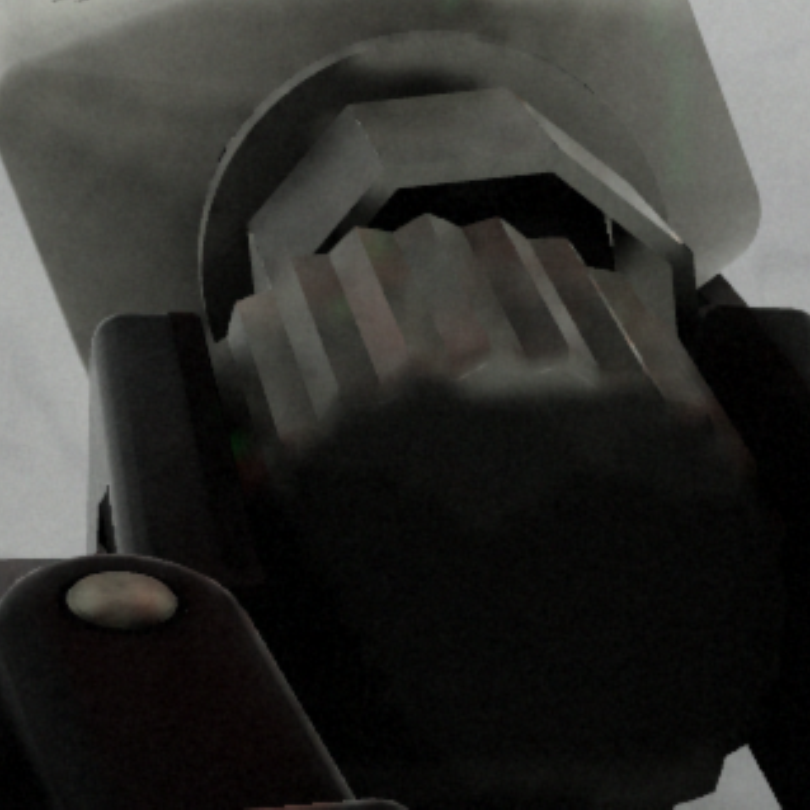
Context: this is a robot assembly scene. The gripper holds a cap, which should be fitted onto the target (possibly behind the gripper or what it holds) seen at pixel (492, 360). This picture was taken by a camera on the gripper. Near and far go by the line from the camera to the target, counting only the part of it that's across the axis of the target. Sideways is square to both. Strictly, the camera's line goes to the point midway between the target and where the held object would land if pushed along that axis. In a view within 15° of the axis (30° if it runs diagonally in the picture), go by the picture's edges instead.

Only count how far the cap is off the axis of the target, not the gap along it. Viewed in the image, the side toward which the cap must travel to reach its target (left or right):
Right
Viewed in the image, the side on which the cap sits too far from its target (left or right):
Left
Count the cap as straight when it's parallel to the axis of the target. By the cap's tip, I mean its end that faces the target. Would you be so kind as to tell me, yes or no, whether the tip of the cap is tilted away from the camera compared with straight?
No
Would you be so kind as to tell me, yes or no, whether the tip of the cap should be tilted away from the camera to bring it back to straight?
Yes
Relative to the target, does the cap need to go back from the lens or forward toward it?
Forward toward the lens, 4 mm.
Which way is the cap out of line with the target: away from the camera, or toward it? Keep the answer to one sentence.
It is out of line away from the camera.
